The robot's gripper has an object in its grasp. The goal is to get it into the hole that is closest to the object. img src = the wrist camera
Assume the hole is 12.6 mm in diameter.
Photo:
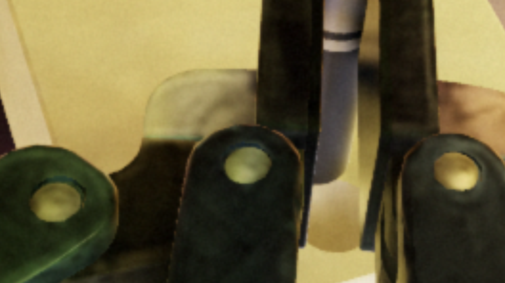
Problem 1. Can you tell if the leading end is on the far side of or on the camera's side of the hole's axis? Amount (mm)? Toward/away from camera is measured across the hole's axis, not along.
4 mm to the far side
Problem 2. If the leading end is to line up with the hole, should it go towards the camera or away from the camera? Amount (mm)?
4 mm towards
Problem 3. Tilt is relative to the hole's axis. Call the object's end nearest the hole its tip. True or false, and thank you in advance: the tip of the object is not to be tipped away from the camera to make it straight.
False
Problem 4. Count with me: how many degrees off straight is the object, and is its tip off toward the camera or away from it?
1.8 degrees, toward the camera.
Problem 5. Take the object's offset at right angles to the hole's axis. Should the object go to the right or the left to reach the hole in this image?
The right
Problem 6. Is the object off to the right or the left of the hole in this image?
The left
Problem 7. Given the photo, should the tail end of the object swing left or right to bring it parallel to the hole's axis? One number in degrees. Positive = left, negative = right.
-1.5
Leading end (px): (314, 158)
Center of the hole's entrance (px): (334, 215)
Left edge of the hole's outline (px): (292, 206)
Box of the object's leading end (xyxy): [279, 131, 348, 187]
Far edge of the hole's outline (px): (341, 180)
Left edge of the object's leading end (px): (280, 152)
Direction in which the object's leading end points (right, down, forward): [-0.15, 0.70, 0.70]
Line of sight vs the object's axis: 37.1°
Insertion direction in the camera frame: [-0.17, 0.67, 0.72]
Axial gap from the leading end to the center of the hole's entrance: 8 mm
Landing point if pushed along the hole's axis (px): (308, 188)
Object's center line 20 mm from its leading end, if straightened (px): (331, 75)
